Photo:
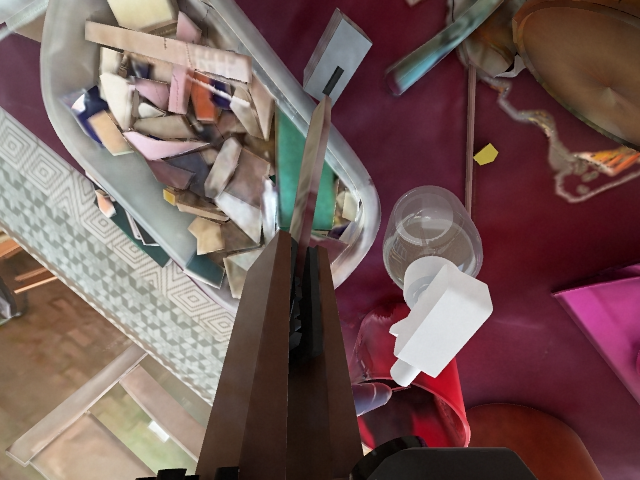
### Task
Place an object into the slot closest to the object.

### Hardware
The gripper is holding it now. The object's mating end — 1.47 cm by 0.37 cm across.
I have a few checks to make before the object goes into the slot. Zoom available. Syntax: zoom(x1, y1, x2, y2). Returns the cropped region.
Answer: zoom(260, 60, 400, 200)
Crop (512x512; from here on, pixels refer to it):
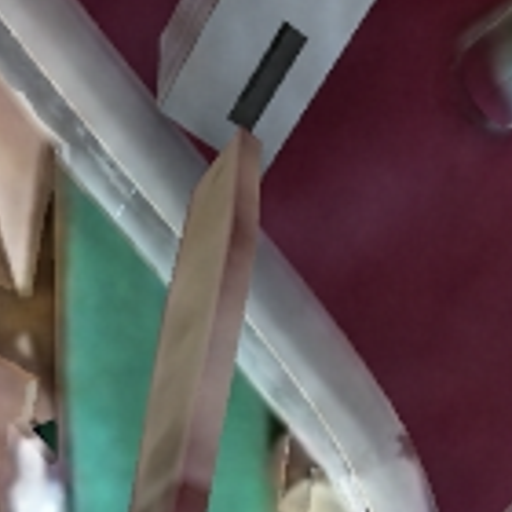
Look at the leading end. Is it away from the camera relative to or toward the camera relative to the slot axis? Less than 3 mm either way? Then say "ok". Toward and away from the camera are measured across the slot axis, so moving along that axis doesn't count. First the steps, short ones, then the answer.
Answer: Leading end at [226, 165], slot at [266, 79]
Gap along the axis ≈ 12.8 mm
Pushed straight in, it lands at [223, 134]
Its miss has a component of 45.5 px away from the camera
Scale that way ≈ 7.16 px/mm
Offset = 45.5 / 7.16 = 6.4 mm
=> Away
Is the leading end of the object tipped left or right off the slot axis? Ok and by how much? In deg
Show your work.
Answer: Leading end at [226, 165]
50 mm back along its center line: [183, 406]
If it were straight, that would be at [242, 334]
The difference has a component of 72.6 px left
At about 8.67 px/mm, that's 72.6 / 8.67 = 8.4 mm
Its rear end leans asin(8.4 / 50) = 10° that way, so its leading end points right
=> Right, 10°
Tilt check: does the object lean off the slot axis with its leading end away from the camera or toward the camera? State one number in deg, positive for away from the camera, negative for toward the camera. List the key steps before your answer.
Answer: Leading end at [226, 165]
50 mm back along its center line: [183, 406]
If it were straight, that would be at [242, 334]
The difference has a component of 68.2 px away from the camera
At about 7.86 px/mm, that's 68.2 / 7.86 = 8.7 mm
Its rear end leans asin(8.7 / 50) = 10° that way, so its leading end points toward the camera
=> -10
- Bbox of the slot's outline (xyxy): [226, 20, 308, 134]
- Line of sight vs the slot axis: 16°
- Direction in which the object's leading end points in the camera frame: [0.11, -0.84, 0.53]
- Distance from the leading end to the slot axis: 9.9 mm
